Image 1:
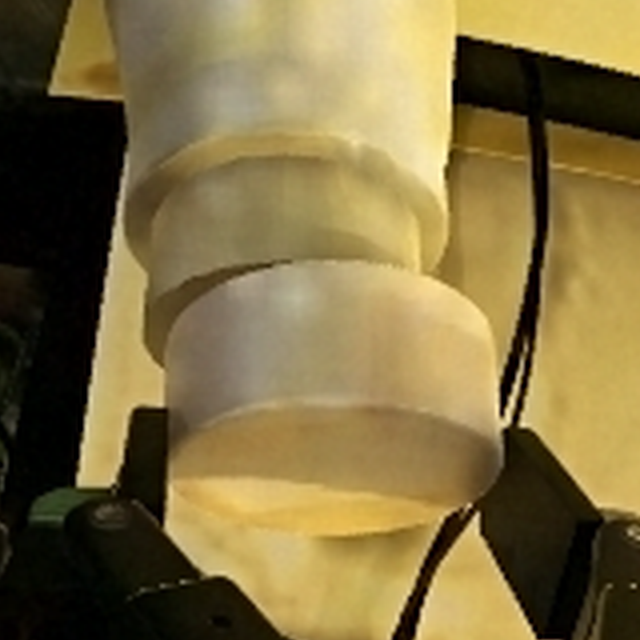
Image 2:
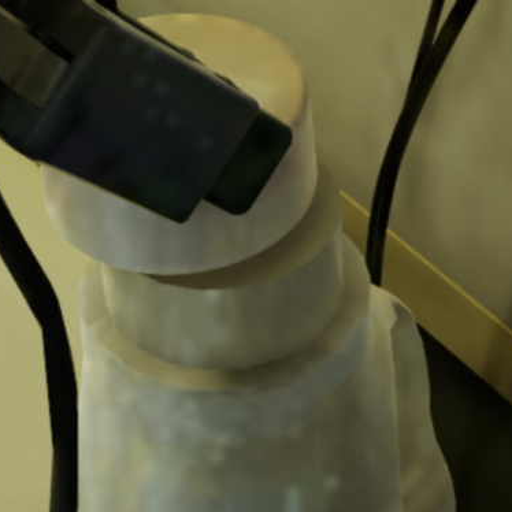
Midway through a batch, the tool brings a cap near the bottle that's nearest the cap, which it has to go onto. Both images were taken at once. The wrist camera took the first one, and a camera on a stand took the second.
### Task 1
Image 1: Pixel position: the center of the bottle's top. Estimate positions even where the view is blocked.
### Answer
(284, 343)

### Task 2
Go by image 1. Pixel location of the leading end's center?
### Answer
(329, 351)

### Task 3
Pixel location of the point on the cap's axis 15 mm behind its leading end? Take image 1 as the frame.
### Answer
(331, 422)

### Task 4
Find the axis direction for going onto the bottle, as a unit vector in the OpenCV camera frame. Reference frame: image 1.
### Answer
[0.05, -0.88, 0.47]

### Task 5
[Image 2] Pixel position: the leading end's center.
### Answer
(180, 186)

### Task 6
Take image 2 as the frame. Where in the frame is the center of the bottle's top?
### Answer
(217, 206)

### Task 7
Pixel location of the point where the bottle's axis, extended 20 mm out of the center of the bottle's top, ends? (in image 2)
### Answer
(213, 137)

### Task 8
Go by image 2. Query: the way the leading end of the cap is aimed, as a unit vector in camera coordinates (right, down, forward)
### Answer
[0.11, 0.72, 0.68]

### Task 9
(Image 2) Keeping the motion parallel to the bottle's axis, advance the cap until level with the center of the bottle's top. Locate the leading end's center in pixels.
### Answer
(181, 197)

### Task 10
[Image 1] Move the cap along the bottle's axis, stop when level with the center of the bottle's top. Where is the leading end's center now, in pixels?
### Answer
(329, 336)

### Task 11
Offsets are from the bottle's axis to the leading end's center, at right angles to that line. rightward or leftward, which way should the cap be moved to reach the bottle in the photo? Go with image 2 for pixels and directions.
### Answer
rightward

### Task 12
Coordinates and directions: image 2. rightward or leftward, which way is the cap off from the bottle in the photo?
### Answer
leftward

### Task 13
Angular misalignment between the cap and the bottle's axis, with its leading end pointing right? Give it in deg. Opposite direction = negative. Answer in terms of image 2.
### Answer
+1.3

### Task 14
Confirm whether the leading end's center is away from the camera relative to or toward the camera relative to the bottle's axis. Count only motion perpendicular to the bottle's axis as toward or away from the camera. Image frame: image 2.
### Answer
away

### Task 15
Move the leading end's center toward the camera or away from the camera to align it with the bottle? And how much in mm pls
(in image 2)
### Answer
toward, 4.2 mm

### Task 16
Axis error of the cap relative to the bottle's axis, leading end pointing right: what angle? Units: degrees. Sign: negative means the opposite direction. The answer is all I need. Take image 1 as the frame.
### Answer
-0.8
